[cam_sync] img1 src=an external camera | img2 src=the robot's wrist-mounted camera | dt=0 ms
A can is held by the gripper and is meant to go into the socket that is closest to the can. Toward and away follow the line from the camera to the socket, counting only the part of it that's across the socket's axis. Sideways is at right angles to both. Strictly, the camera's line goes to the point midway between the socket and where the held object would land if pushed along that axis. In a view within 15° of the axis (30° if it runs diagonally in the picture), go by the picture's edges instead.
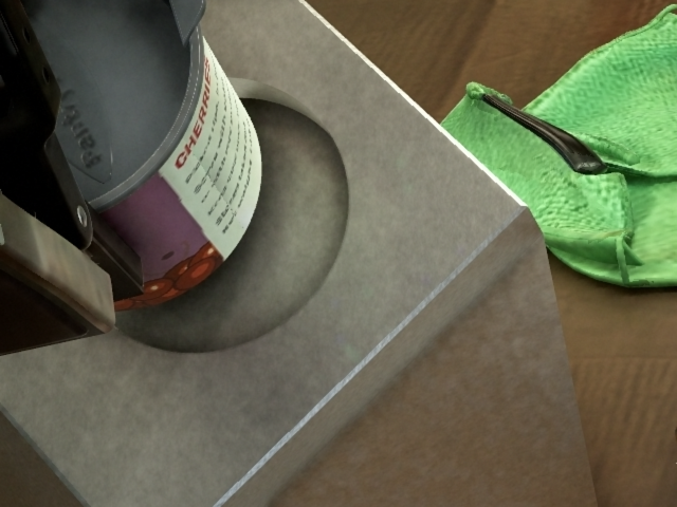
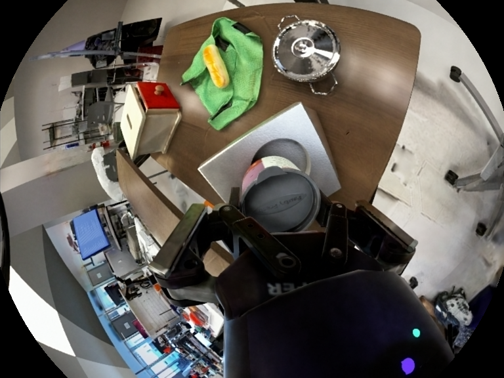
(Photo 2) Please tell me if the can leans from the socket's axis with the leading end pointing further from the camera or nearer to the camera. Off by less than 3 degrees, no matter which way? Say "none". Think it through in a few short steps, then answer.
If it were straight, the can would be seen about 26° from end-on
It's seen about 25° from end-on
Its rear end leans 26 - 25 = 1° nearer to the camera, so its leading end points further from the camera
So: none

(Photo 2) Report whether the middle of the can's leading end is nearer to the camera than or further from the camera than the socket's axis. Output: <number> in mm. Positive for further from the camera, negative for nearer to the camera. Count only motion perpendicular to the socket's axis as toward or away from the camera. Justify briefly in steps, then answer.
Photo 2: leading end at (271, 184), socket at (281, 169)
Photo 1: leading end at (131, 182), socket at (205, 212)
Let g be the gap along the axis, d the offset away from photo 2's camera, and s the offset to the right in photo 2
s ≈ -16.5 mm
In photo 2 it looks 6.8 mm out along the axis: 0.4 g + 0.91 d + 0.1 s = 6.8
In photo 1 it looks 16.1 mm out along the axis: 0.47 g + 0.03 d - 0.88 s = 16.1
Solving: g = 2.8 mm, d = 8.0 mm
So: 8.0

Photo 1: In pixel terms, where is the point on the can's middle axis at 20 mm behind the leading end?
(98, 147)

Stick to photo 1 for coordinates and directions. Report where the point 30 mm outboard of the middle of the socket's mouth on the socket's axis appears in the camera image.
(158, 163)

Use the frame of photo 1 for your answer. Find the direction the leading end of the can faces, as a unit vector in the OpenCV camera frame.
[0.26, 0.35, 0.90]

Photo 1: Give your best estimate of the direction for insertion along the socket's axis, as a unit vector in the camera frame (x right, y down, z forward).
[0.27, 0.33, 0.91]

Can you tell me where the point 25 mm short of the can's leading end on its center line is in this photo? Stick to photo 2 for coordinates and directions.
(275, 194)

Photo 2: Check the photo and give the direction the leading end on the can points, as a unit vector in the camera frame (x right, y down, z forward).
[-0.05, -0.41, 0.91]

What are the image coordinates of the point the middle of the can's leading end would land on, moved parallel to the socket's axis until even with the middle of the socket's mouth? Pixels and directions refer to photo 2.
(271, 183)

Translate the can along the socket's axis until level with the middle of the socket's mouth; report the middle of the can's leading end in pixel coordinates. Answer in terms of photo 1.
(135, 187)
